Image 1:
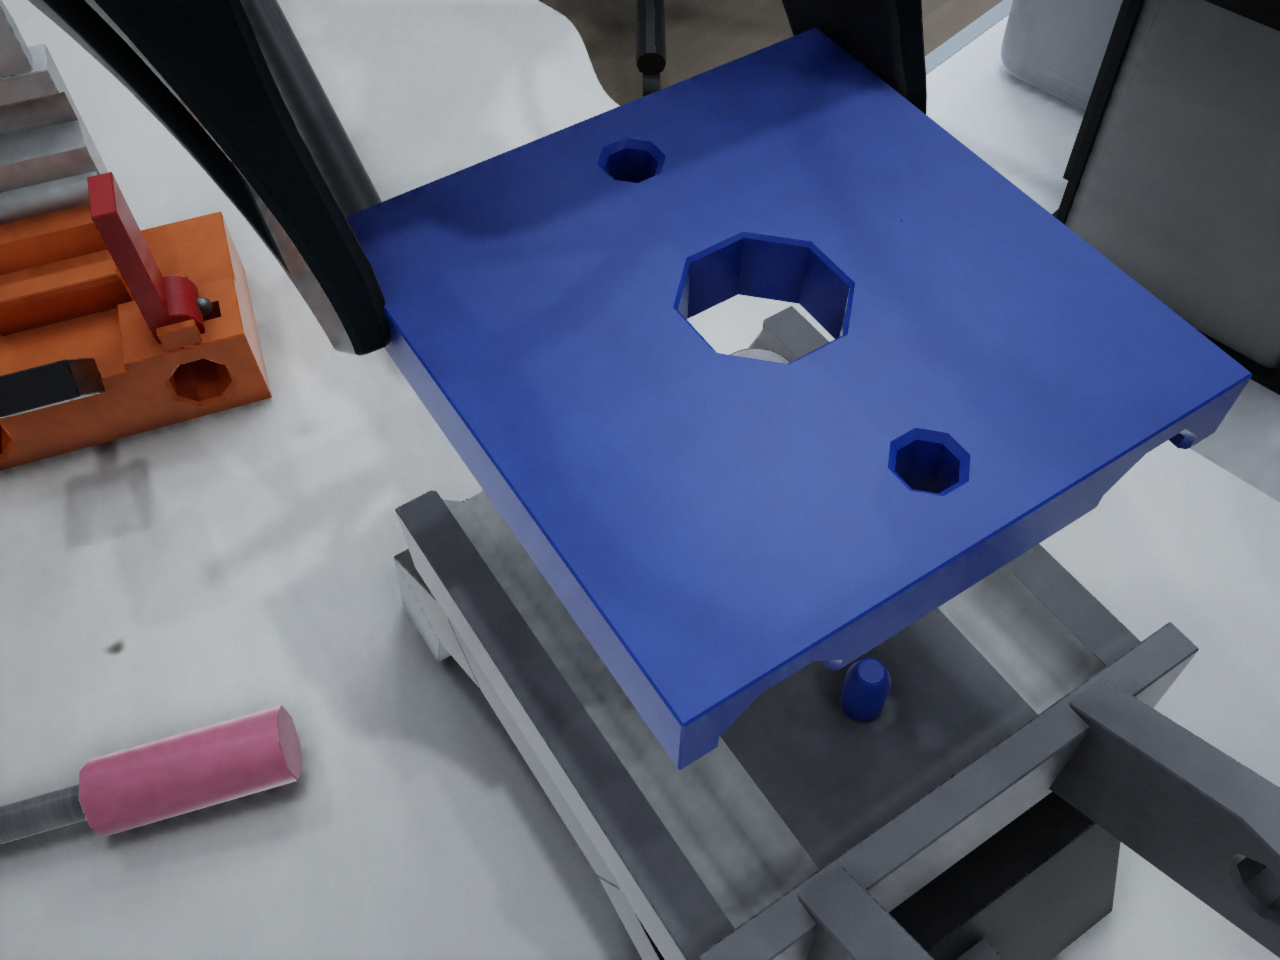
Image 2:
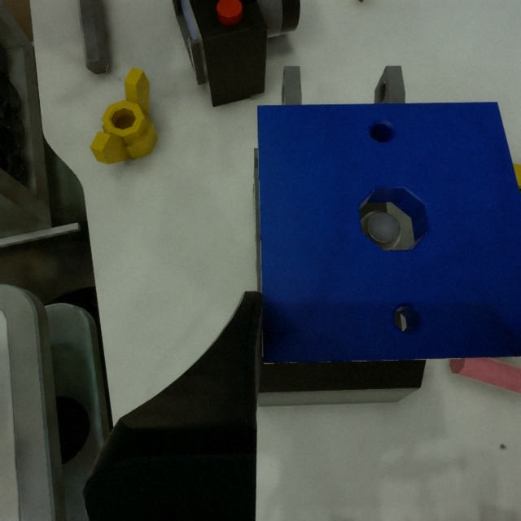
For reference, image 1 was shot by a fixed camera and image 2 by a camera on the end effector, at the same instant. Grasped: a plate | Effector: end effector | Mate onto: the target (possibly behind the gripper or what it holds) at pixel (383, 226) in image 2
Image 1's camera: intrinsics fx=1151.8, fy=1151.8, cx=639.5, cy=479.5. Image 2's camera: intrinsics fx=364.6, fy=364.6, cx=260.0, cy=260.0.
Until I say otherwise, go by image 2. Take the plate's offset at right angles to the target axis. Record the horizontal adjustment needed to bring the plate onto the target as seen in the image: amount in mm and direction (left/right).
1.4 mm right
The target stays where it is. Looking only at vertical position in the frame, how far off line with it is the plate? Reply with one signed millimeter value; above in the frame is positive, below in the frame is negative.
-2.3 mm
